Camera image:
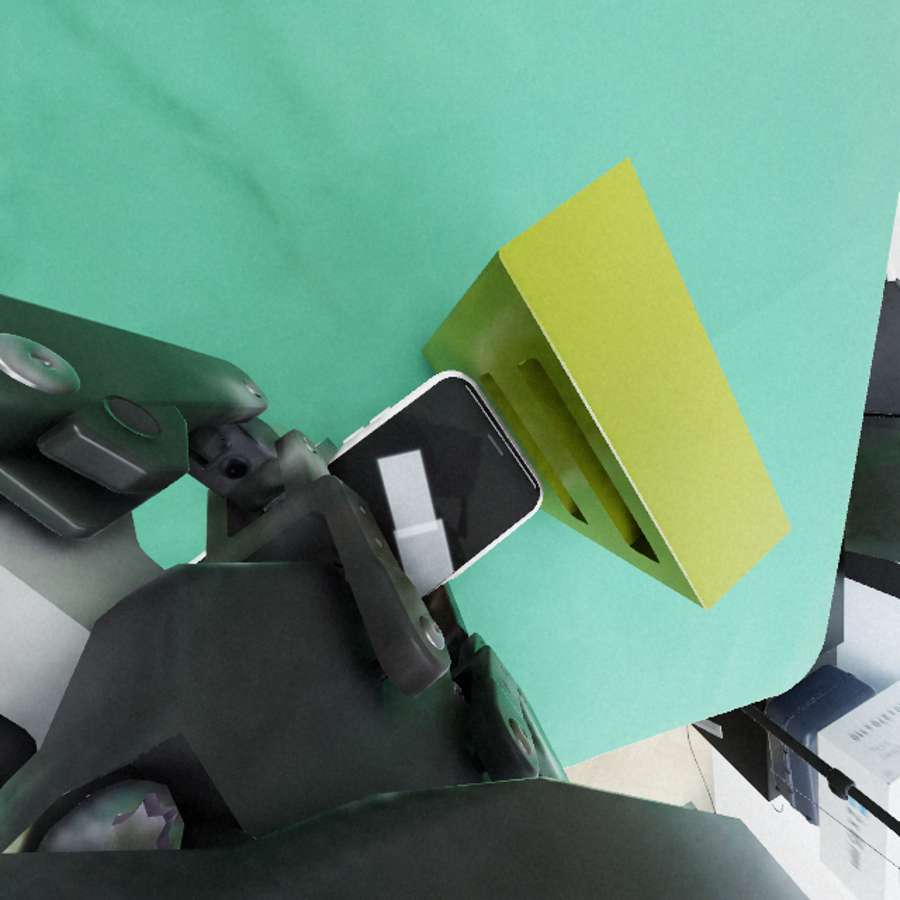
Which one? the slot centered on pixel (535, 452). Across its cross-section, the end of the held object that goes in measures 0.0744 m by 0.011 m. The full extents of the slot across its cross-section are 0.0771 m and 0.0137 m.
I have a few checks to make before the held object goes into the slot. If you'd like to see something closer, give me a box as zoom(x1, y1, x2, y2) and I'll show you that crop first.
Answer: zoom(370, 230, 700, 560)
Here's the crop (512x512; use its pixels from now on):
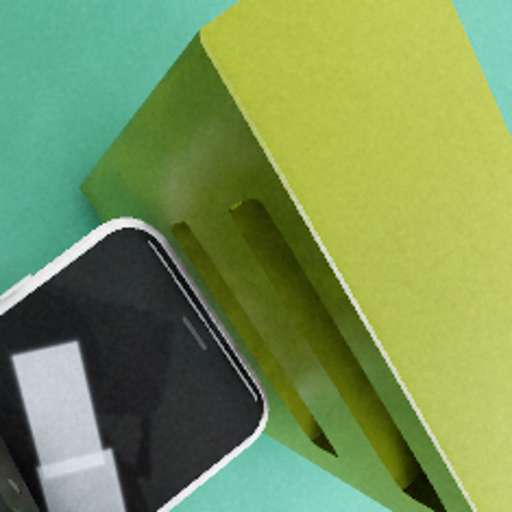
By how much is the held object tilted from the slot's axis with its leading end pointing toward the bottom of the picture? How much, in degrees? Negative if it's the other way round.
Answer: 1
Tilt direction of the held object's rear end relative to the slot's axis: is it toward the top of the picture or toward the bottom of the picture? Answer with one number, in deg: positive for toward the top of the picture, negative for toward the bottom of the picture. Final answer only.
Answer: 1
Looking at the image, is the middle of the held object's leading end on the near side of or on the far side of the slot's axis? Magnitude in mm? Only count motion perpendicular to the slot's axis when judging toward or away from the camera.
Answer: far side, 5 mm
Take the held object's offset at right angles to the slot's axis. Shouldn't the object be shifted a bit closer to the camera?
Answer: Yes
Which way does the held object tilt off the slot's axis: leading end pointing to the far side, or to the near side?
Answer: near side
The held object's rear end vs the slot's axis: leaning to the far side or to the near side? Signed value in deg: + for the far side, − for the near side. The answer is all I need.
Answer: 3
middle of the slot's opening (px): [256, 345]
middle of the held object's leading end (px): [211, 313]
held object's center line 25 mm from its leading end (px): [140, 367]
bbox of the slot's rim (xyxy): [166, 220, 342, 460]
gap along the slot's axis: 2 mm
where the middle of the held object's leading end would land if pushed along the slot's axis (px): [217, 308]
